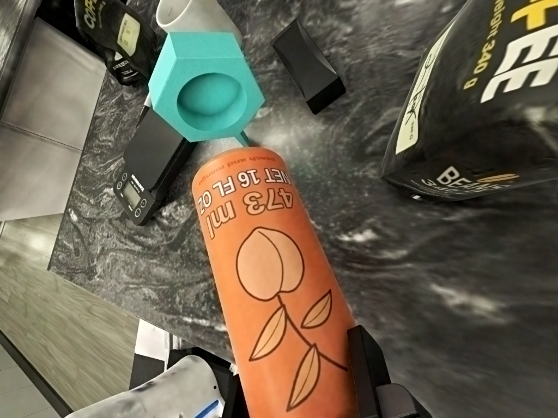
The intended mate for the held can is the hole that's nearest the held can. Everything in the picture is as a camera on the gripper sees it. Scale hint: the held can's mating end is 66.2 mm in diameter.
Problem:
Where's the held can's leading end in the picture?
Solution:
x=236, y=170
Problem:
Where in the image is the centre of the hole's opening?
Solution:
x=213, y=105
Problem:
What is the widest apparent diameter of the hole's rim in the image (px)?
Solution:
70 px
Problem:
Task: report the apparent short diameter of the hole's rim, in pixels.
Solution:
58 px
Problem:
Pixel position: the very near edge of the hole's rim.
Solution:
x=202, y=74
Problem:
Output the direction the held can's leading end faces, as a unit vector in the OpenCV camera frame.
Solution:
[-0.34, -0.86, 0.37]
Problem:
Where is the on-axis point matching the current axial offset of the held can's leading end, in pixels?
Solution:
x=242, y=188
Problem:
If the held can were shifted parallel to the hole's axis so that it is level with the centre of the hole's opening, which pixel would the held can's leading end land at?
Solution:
x=205, y=80
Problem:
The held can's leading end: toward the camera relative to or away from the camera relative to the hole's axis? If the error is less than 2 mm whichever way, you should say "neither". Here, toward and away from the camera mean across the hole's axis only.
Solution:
Toward
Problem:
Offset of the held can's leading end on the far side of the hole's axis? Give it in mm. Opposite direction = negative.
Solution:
-27
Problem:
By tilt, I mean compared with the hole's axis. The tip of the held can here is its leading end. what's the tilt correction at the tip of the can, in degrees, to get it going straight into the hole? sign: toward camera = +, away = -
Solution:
-2°
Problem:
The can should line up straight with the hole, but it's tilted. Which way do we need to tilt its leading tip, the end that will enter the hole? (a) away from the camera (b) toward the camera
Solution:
a
